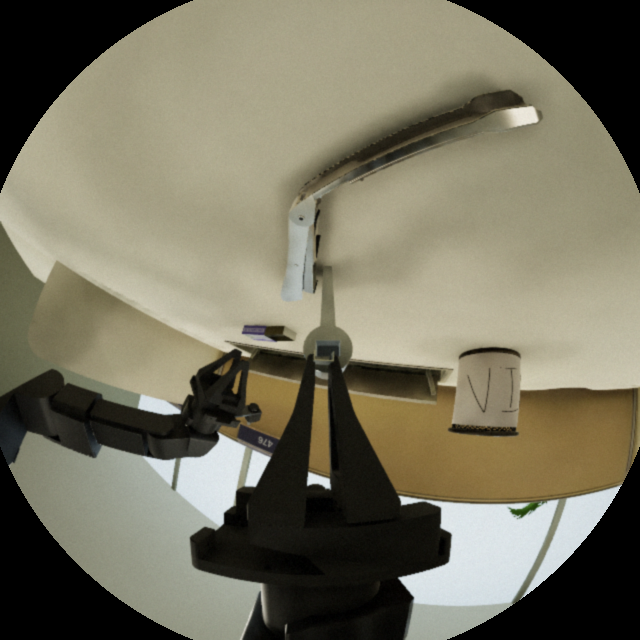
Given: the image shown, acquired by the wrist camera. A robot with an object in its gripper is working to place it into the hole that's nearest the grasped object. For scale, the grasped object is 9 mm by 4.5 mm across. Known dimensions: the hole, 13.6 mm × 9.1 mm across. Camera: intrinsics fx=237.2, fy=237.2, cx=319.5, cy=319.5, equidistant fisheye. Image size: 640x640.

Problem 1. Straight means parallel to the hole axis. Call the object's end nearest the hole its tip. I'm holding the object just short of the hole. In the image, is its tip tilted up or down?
Up
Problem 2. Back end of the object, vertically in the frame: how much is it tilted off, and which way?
5°, down
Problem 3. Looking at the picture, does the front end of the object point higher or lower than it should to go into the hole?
higher
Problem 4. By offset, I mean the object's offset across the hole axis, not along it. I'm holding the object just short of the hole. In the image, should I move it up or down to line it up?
up
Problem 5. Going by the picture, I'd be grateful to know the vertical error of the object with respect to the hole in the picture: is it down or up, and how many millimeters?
Down, 7 mm
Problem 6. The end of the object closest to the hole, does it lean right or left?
It leans left.
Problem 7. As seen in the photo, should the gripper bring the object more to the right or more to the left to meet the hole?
It should bring it more to the right.
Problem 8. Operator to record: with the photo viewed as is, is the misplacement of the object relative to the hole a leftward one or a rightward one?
Leftward
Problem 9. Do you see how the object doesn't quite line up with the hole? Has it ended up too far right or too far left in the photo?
It's ended up too far left.
